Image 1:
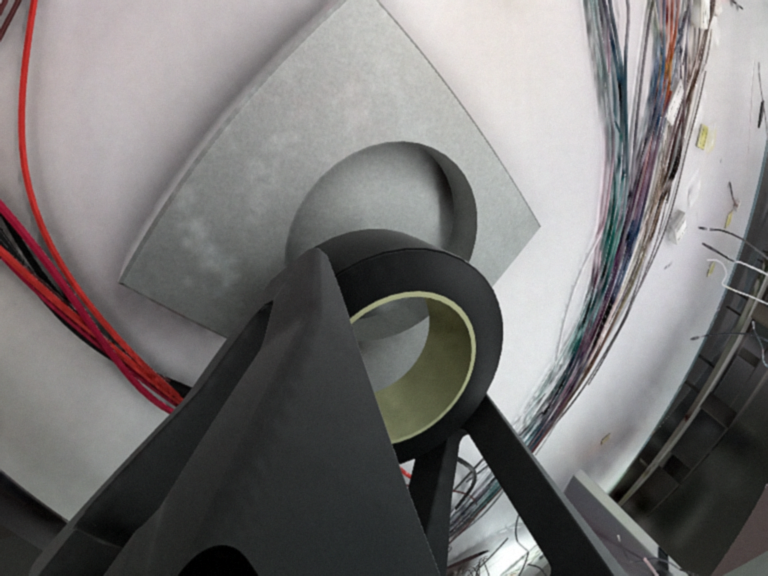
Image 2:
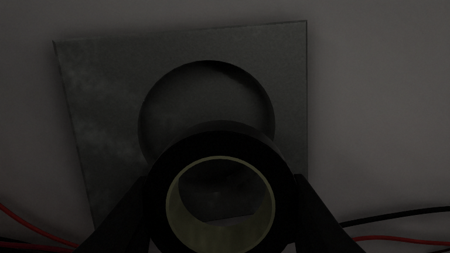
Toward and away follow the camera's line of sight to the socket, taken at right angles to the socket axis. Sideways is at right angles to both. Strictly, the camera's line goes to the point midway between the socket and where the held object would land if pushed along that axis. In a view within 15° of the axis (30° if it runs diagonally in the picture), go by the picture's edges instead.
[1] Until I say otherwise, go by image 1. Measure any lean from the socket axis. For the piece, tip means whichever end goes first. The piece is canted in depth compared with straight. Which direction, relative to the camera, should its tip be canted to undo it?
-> Toward the camera
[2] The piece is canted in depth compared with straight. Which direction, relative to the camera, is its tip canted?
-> Away from the camera
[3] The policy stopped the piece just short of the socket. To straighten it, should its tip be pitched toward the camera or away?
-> Its tip should be pitched toward the camera.
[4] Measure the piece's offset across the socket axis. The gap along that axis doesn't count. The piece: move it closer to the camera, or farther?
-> Closer
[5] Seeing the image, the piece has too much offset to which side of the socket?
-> The left
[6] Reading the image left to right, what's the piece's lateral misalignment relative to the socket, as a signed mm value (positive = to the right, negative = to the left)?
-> -21 mm
